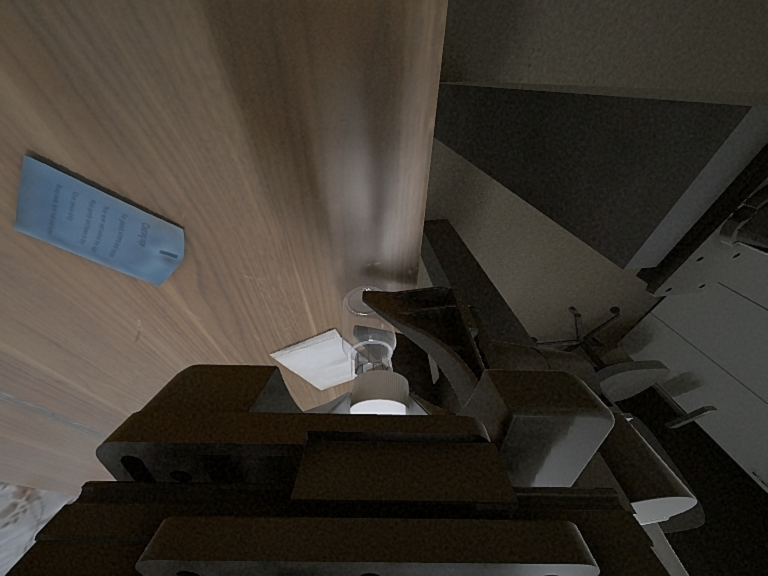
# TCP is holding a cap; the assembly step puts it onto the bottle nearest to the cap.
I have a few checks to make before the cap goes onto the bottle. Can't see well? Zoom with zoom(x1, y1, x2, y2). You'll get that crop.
zoom(310, 330, 440, 460)
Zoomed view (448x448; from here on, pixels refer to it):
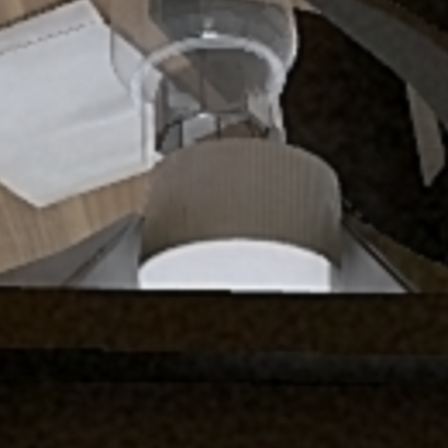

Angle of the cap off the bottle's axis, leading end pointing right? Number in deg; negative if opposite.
7

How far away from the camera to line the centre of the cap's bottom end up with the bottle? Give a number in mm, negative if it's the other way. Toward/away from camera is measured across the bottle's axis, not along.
17.1

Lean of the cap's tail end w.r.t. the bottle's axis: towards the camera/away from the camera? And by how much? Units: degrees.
0°

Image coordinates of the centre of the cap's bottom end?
(241, 188)

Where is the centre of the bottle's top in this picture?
(212, 140)

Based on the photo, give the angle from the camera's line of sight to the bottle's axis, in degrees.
60°

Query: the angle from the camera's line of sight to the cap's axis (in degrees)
63°

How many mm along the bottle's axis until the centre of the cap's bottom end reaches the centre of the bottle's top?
20.4 mm

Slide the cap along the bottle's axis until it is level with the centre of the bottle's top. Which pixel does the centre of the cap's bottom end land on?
(231, 95)

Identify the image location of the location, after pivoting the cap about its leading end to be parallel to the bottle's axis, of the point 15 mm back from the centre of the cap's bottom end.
(250, 268)
